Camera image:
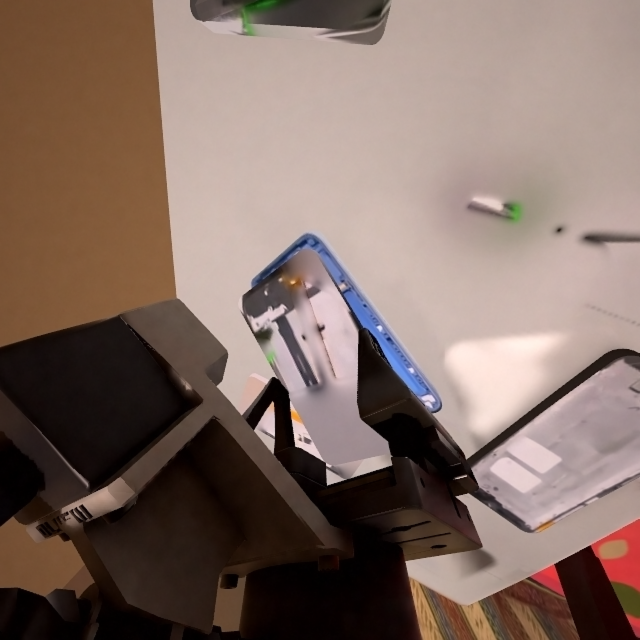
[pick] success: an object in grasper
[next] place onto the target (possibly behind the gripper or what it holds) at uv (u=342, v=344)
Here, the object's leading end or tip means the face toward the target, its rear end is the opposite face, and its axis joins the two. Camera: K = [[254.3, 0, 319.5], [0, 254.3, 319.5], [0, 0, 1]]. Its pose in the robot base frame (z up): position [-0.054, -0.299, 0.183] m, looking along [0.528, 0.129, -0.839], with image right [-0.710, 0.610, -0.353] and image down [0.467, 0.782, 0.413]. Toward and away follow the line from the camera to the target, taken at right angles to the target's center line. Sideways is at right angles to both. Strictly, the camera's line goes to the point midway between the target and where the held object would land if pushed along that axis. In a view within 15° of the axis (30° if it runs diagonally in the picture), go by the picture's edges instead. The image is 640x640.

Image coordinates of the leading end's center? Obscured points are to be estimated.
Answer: [324, 364]
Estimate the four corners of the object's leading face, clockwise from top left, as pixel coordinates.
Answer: [236, 302], [313, 244], [428, 435], [334, 466]
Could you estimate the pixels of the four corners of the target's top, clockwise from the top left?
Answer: [246, 284], [310, 223], [447, 409], [366, 432]
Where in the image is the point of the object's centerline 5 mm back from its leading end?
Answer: [322, 366]
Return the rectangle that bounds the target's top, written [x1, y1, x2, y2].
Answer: [246, 223, 447, 432]
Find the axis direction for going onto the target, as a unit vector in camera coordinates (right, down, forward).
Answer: [0.35, -0.41, 0.84]
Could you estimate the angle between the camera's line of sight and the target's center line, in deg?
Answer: 34 deg
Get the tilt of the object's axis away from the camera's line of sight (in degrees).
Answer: 26 deg
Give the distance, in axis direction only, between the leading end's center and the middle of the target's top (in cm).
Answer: 3.50 cm
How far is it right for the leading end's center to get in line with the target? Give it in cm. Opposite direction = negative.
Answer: 0.41
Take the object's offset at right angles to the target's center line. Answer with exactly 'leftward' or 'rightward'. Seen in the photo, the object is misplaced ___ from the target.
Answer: leftward
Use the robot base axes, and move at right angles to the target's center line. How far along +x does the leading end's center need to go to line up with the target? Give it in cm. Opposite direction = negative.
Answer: -0.05
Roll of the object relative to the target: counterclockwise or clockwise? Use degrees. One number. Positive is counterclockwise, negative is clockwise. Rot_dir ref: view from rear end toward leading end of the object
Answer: -3
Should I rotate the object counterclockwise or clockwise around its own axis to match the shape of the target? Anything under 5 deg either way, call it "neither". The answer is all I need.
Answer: neither
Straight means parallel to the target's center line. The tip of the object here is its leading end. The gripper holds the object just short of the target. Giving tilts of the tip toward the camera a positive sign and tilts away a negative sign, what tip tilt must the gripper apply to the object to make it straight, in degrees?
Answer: +14°
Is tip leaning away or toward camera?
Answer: away
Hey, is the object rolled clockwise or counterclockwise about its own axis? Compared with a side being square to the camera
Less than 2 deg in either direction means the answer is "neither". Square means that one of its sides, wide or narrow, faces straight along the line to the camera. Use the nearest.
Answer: Clockwise
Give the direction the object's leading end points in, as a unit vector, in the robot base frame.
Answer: [0.19, 0.18, -0.97]
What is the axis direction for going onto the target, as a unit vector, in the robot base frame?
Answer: [0.00, 0.00, -1.00]
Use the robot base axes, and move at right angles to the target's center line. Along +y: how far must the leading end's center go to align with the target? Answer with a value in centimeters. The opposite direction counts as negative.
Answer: 0.43
